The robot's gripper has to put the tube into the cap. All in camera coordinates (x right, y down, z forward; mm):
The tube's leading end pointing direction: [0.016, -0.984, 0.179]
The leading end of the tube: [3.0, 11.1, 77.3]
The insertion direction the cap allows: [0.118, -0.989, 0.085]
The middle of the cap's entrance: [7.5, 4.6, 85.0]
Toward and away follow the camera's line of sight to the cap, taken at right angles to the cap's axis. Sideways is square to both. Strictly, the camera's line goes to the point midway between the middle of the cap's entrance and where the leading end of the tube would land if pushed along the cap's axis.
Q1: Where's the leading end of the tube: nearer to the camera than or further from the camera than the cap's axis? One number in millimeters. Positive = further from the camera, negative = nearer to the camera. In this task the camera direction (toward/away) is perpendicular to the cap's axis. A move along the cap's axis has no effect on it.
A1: -7.4

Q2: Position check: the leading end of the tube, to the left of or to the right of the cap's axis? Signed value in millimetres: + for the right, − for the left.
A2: -3.1

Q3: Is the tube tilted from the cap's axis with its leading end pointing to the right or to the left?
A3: Left

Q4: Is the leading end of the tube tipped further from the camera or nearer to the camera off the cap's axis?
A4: Further
